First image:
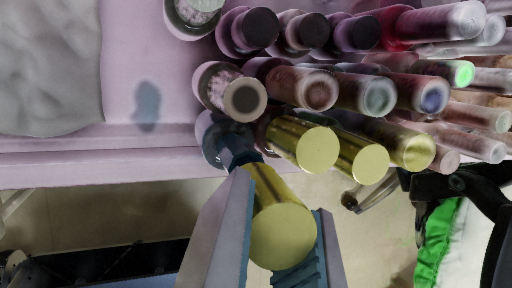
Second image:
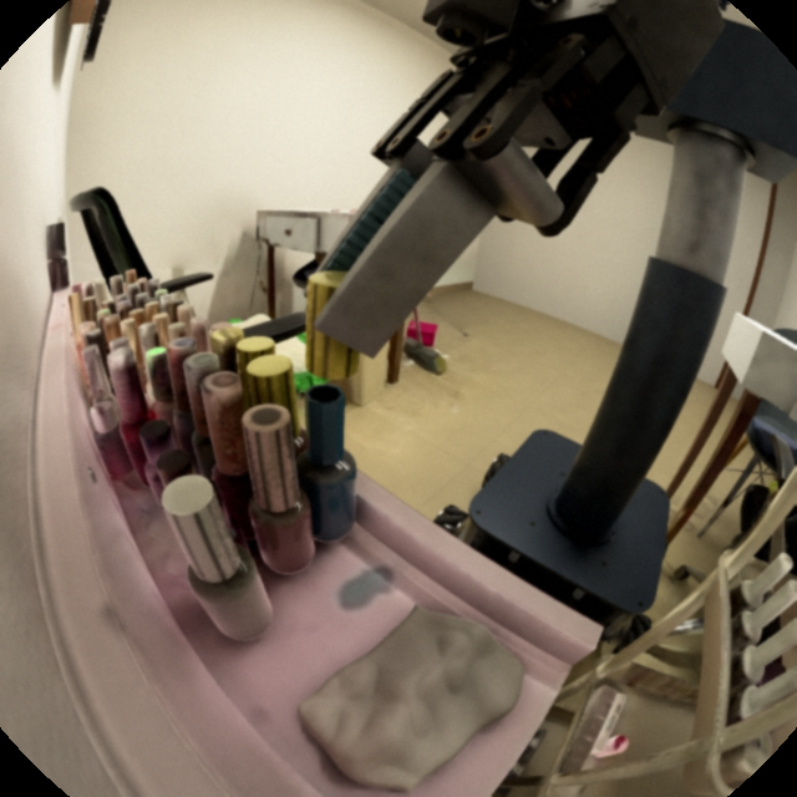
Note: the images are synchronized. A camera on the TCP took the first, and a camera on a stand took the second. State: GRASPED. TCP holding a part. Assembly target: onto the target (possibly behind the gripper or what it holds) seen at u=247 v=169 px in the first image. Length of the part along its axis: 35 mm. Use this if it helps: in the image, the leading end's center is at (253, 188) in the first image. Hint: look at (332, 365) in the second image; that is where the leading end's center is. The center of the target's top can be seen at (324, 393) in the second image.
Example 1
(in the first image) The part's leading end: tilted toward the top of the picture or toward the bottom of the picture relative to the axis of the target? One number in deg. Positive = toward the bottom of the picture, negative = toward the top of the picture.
2
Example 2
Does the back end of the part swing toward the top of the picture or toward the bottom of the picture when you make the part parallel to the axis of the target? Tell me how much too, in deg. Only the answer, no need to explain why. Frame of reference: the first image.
2 deg down
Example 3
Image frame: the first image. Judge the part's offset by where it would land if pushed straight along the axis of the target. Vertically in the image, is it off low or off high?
Low
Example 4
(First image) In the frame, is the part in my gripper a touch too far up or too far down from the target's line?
down
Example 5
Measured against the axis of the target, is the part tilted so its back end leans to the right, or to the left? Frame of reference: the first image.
left
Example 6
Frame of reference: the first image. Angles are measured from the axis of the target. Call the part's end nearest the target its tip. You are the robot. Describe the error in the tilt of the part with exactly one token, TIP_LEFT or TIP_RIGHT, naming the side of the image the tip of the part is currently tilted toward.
TIP_RIGHT
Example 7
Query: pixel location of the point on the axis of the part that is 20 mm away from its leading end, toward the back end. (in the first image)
(267, 212)
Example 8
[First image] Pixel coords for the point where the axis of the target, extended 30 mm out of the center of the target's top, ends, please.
(271, 201)
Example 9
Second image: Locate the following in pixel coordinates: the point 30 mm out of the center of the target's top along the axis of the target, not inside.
(325, 321)
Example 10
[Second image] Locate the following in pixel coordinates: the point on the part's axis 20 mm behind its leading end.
(335, 317)
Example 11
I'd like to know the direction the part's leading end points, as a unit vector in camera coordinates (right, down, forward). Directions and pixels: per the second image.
[-0.14, 0.82, 0.56]
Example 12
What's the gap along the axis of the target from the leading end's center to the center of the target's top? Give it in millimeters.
11.4 mm
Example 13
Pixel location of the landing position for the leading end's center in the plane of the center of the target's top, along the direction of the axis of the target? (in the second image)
(332, 391)
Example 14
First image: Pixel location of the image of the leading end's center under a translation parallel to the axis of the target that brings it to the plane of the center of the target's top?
(246, 177)
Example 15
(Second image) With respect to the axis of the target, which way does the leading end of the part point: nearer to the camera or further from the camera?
further
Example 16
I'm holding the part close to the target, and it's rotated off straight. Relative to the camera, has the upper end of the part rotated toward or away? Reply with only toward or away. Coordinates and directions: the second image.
toward
